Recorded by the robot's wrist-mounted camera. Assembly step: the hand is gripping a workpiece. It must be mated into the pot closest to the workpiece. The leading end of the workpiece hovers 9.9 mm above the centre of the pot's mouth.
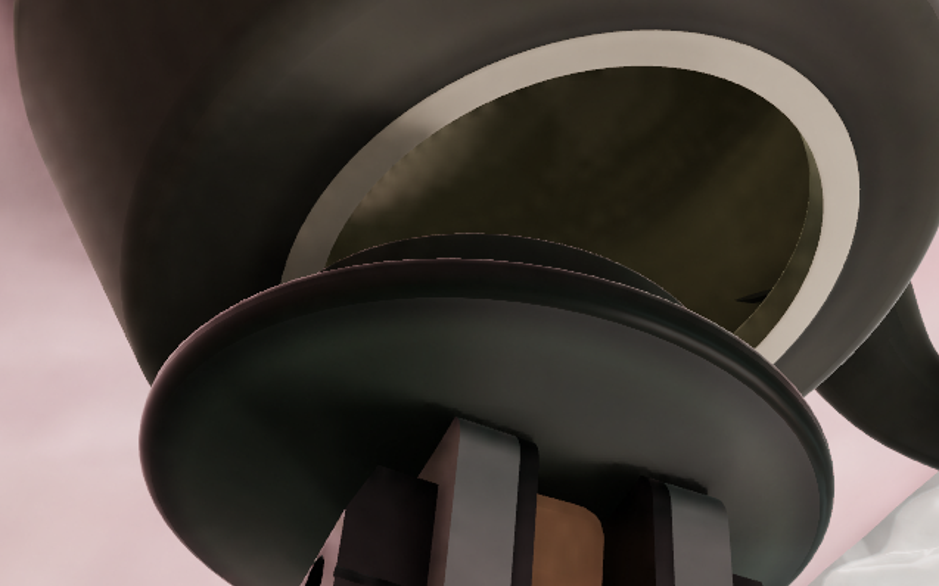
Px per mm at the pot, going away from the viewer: 7.0
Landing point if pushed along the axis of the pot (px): (464, 308)
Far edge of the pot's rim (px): (630, 433)
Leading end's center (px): (492, 383)
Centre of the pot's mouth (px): (574, 282)
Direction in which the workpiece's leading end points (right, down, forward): [0.09, -0.79, 0.61]
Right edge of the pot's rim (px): (823, 181)
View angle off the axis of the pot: 48 deg
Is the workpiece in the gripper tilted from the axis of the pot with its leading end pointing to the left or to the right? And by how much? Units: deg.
Right, 21 deg
